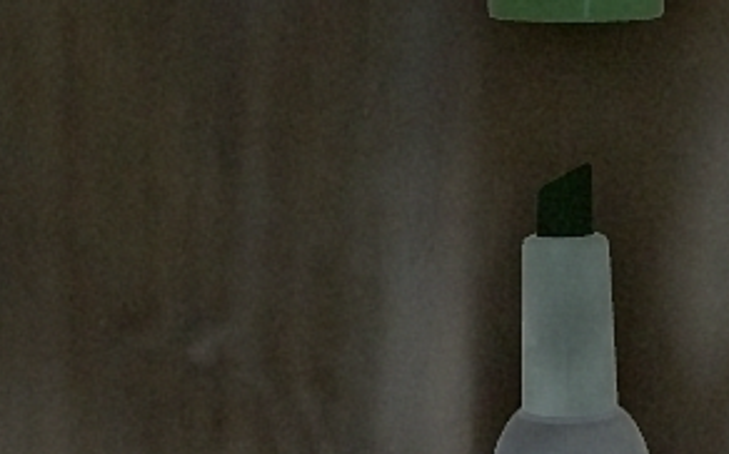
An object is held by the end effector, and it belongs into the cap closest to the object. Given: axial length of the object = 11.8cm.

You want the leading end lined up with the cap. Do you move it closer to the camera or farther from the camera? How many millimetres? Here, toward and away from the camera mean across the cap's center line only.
Can't tell exactly from this view: somewhere between 10.0 mm closer and 5.0 mm farther. A closer look or another angle would help.

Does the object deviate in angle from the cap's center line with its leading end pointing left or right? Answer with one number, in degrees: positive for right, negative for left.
-1.7

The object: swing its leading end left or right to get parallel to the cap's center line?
right

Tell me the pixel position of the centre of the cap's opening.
(575, 15)

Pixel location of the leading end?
(573, 162)

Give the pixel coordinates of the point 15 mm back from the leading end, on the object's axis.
(577, 325)

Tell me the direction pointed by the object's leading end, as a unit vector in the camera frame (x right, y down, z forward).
[-0.03, -0.96, -0.28]

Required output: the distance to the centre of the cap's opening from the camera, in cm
13.4 cm

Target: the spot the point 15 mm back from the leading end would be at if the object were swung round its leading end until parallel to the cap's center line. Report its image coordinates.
(572, 321)

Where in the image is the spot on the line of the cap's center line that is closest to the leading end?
(574, 157)

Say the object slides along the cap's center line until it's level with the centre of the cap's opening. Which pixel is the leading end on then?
(573, 17)

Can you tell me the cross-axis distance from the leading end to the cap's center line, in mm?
2.7
